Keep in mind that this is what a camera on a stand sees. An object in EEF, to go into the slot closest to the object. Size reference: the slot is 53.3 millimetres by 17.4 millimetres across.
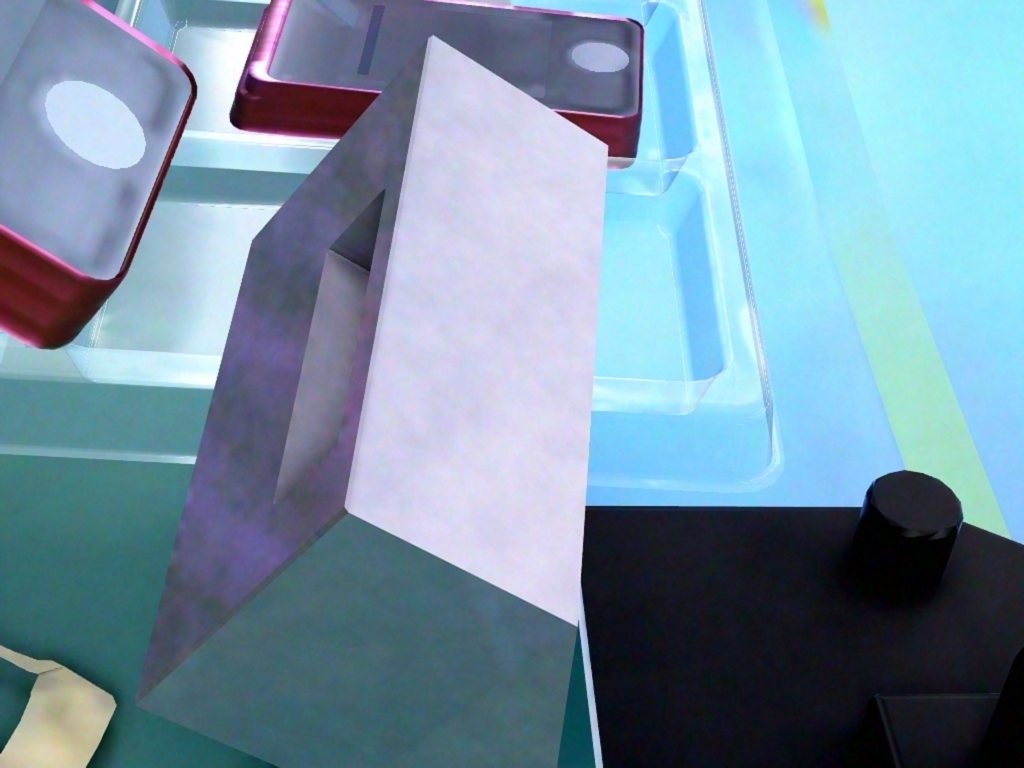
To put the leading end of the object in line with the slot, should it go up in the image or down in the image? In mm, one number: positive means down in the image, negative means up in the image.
2.6
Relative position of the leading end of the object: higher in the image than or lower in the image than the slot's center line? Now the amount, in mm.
Higher, 2.6 mm
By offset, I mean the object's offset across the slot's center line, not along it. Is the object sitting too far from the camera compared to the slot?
Yes
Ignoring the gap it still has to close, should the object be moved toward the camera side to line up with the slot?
Yes
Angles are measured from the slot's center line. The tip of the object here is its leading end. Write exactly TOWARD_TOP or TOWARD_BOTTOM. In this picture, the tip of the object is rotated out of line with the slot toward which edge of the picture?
TOWARD_BOTTOM
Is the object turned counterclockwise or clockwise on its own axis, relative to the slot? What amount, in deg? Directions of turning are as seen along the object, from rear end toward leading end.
Counterclockwise, 2 degrees
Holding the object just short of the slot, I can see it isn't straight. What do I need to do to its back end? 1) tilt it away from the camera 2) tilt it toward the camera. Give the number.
2
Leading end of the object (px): (138, 214)
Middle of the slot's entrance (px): (331, 339)
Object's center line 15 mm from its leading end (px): (46, 157)
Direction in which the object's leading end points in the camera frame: [0.79, 0.50, 0.36]
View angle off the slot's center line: 73 degrees
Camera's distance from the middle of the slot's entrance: 27.2 cm
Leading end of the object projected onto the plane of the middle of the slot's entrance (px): (329, 318)
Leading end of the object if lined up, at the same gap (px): (136, 234)
